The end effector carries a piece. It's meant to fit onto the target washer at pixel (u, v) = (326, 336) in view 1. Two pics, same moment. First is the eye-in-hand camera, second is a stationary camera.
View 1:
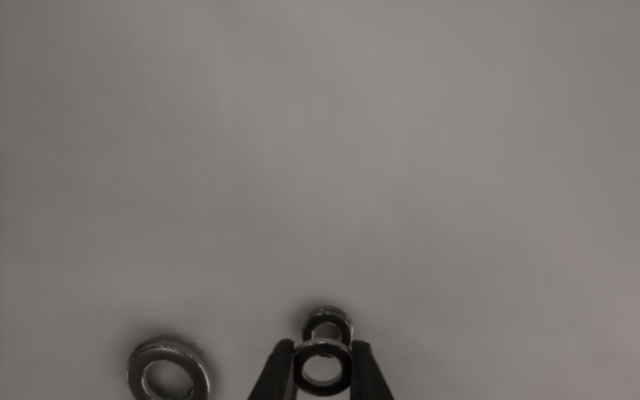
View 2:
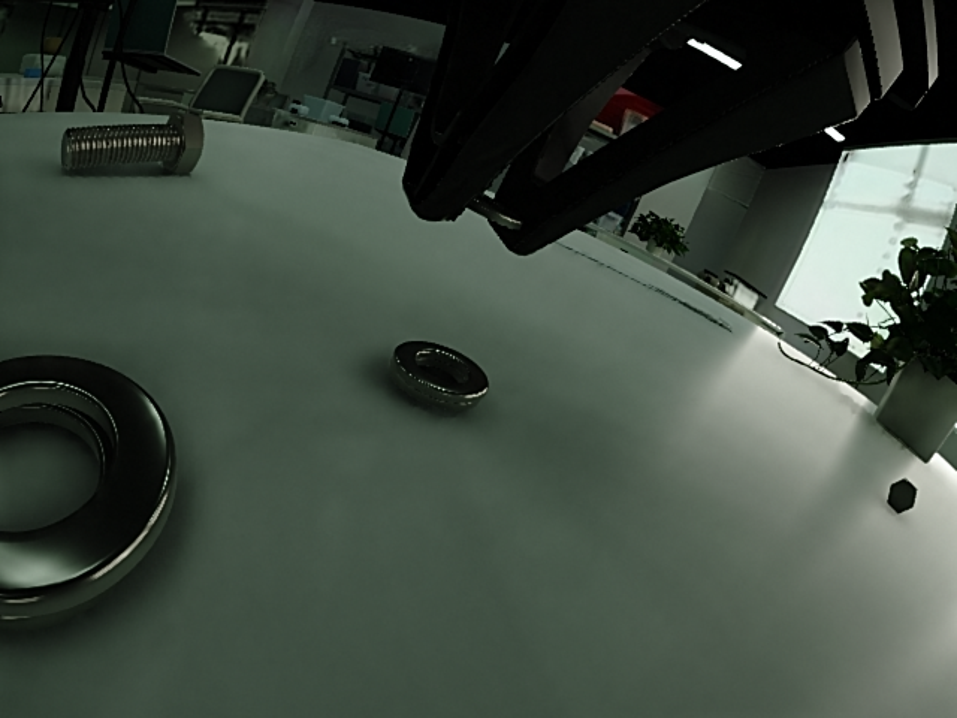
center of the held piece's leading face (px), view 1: (322, 365)
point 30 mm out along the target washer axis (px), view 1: (319, 399)
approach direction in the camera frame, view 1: [0.09, -0.21, 0.97]
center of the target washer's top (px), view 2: (442, 365)
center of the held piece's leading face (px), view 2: (474, 204)
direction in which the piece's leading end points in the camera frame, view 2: [-0.48, 0.78, 0.41]
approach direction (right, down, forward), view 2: [-0.37, 0.84, 0.39]
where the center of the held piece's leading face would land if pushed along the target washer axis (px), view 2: (423, 337)
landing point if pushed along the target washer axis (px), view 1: (328, 310)

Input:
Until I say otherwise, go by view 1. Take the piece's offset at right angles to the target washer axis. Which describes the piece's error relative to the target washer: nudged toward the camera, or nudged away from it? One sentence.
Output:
It's nudged toward the camera.

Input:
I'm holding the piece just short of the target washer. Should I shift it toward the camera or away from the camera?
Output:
I should shift it away from the camera.

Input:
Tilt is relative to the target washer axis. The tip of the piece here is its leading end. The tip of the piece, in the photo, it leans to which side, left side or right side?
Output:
left

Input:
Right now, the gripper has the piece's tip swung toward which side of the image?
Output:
Left

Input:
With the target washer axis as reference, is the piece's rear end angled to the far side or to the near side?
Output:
far side

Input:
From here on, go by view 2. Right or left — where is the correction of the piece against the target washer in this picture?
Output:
Right

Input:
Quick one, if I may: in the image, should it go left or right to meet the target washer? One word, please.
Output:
right
